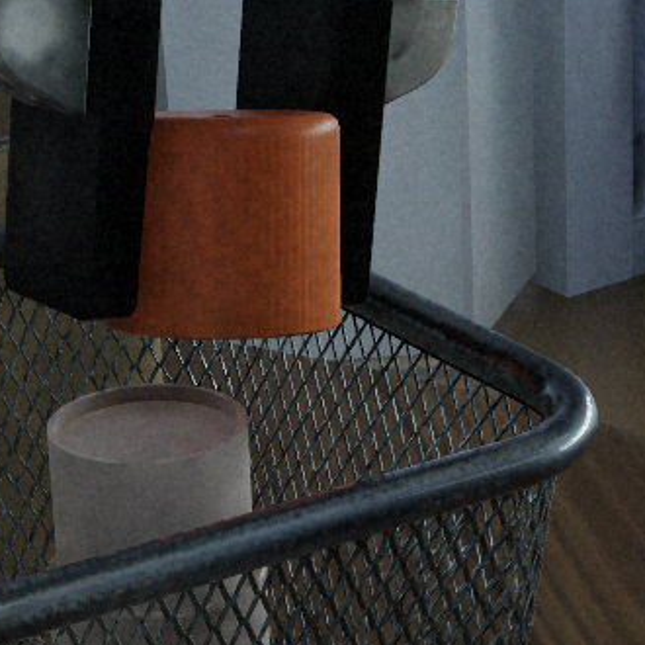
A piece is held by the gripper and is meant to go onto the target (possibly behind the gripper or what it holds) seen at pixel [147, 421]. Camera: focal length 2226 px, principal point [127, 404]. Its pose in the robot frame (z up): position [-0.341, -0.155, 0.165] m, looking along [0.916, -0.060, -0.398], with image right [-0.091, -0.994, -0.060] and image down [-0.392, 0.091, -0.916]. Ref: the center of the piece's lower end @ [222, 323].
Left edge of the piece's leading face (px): [104, 324]
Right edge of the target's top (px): [248, 415]
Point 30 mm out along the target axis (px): [132, 180]
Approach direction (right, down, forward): [0.06, 0.92, 0.40]
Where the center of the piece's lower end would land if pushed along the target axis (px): [226, 410]
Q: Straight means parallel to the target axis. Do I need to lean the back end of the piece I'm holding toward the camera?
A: Yes.
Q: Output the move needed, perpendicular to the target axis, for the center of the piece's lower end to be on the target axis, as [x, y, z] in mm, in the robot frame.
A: [-1.2, 9.7, 0.0]
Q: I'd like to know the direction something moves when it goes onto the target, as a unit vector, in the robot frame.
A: [0.00, 0.00, -1.00]
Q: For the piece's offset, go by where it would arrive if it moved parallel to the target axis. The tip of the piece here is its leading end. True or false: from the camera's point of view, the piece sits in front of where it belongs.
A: False
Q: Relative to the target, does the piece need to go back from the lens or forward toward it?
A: Forward toward the lens, 2.1 mm.
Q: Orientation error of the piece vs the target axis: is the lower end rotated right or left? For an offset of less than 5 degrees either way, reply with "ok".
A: ok
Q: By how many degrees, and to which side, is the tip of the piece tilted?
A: 3° to the left
